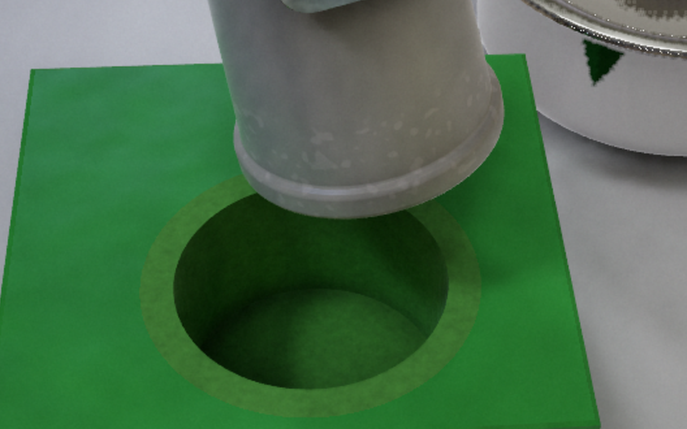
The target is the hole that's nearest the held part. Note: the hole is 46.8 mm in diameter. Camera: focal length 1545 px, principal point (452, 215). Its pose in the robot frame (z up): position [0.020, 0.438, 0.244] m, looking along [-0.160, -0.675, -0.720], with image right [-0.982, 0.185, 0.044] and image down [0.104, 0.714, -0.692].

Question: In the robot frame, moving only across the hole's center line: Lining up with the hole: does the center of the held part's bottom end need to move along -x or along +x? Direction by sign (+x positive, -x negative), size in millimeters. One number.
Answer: 12.5
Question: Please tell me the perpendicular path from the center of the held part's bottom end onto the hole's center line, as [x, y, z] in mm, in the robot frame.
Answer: [12.5, 14.8, 0.0]
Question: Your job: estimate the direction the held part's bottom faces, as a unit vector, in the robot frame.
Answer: [-0.17, 0.13, -0.98]
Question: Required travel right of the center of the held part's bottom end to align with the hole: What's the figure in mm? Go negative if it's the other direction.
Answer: -10.5
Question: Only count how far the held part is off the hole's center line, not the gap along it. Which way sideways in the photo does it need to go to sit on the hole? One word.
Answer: left
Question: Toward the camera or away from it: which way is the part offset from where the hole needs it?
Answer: Away
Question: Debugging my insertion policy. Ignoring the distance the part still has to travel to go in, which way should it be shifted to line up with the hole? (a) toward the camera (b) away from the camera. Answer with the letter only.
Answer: a
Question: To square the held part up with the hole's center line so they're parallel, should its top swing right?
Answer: Yes
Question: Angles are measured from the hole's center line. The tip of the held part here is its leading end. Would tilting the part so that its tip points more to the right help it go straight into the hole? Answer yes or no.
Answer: no
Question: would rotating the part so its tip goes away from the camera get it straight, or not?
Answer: yes
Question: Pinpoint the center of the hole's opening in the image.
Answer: (311, 280)
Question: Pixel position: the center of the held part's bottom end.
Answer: (371, 133)
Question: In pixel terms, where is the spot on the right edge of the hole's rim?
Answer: (448, 278)
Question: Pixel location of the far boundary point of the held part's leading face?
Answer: (371, 56)
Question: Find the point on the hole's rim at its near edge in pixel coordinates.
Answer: (311, 389)
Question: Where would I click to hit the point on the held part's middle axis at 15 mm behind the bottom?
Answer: (354, 61)
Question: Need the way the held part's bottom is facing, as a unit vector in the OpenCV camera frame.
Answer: [0.15, 0.75, 0.64]
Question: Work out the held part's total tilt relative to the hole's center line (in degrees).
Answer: 13
